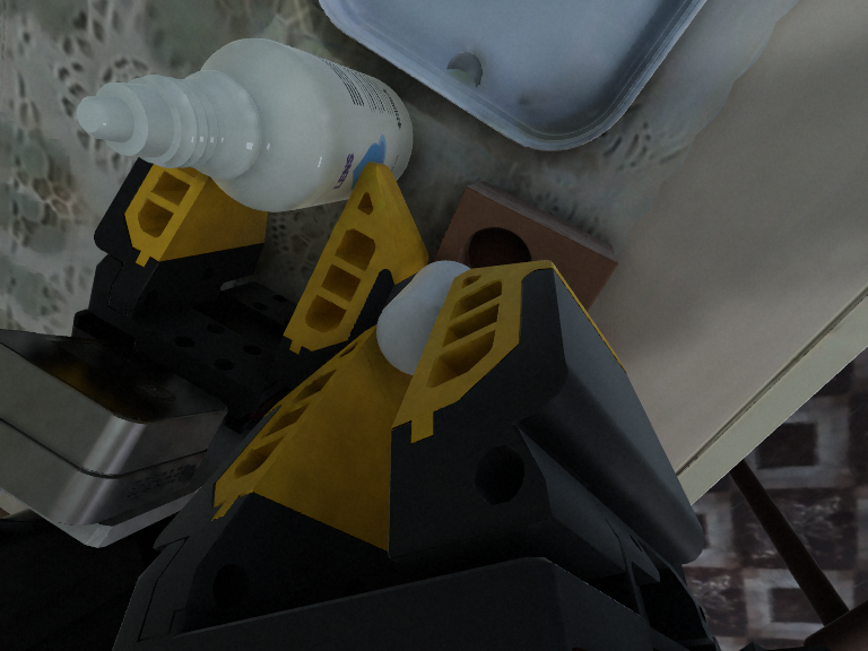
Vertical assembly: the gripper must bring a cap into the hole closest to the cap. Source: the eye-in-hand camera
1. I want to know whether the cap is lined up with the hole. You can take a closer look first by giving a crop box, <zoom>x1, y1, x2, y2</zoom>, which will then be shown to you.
<zoom>390, 200, 590, 400</zoom>
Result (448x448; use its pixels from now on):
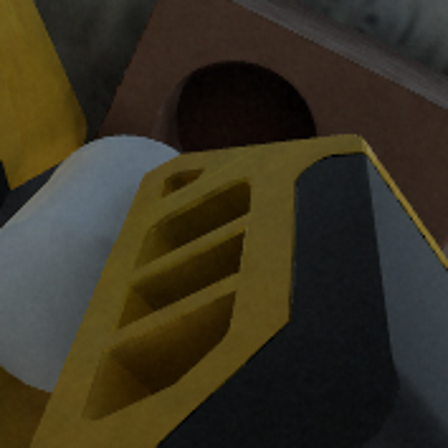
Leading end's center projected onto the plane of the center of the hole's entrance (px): (179, 170)
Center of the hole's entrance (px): (232, 145)
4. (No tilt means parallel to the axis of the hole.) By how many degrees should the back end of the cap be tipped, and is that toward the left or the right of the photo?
2°, toward the right.
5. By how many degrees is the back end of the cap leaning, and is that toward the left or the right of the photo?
2°, toward the left.
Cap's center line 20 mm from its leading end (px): (83, 279)
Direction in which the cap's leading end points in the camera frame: [0.30, -0.34, 0.89]
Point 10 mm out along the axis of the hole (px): (222, 160)
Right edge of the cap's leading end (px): (225, 236)
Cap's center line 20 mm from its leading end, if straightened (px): (88, 279)
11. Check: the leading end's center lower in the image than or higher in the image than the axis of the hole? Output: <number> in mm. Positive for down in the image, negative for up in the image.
5
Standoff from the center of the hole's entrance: 31 mm
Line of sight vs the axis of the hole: 16°
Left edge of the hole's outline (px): (152, 139)
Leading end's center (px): (131, 227)
